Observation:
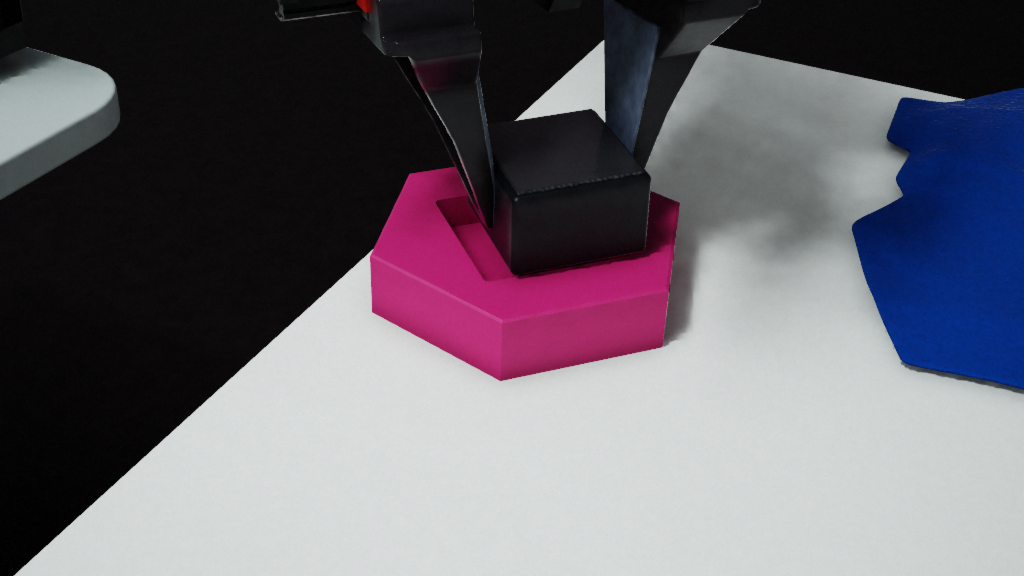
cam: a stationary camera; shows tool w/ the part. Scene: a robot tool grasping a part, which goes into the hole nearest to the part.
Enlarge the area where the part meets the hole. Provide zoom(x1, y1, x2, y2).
zoom(400, 0, 880, 480)
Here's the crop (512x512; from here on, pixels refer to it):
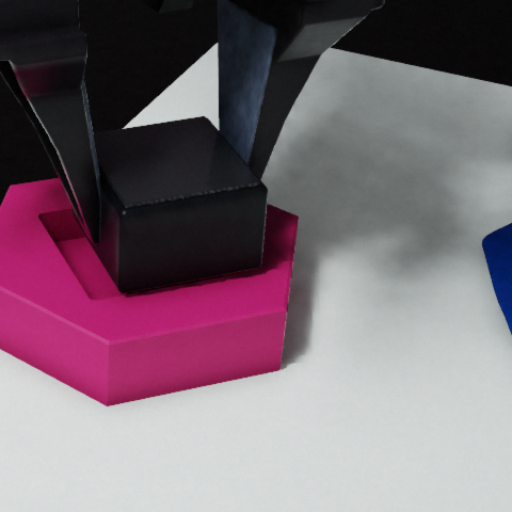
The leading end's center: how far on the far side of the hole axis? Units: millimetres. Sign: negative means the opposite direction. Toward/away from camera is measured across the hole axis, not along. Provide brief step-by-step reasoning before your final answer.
Leading end at (164, 242), hole at (139, 242)
Gap along the axis ≈ 2.0 mm
Pushed straight in, it lands at (163, 247)
Its miss has a component of 3.8 px toward the camera
Scale that way ≈ 1.61 px/mm
Offset = 3.8 / 1.61 = 2.4 mm
Final answer: -2.4
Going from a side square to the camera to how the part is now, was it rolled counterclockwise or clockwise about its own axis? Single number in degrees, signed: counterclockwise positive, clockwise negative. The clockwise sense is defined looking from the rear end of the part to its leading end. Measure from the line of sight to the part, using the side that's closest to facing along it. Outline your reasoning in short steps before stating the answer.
Across its leading end, its midline runs from (94, 254) to (232, 229)
Square to the camera, that would run from (90, 239) to (238, 244)
So it's rolled about 22° counterclockwise
Final answer: 22
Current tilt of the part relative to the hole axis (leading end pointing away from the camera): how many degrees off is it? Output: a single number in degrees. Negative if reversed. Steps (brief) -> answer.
Leading end at (164, 242)
30 mm back along its center line: (167, 161)
If it were straight, that would be at (168, 160)
The difference has a component of 0.9 px toward the camera
At about 1.52 px/mm, that's 0.9 / 1.52 = 0.6 mm
Its rear end leans asin(0.6 / 30) = 1° that way, so its leading end points away from the camera
Final answer: 1
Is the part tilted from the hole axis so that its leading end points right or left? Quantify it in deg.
Right, 1°
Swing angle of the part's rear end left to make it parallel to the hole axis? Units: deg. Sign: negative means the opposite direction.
-1
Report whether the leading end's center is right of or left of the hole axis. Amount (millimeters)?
Right, 8.0 mm
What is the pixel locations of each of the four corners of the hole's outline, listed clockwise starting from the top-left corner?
(36, 214), (182, 190), (248, 272), (90, 301)
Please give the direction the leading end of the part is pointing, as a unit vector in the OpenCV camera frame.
[-0.01, 0.82, 0.58]
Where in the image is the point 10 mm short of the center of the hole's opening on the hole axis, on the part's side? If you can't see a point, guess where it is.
(140, 215)
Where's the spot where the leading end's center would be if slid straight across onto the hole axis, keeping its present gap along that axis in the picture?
(139, 237)
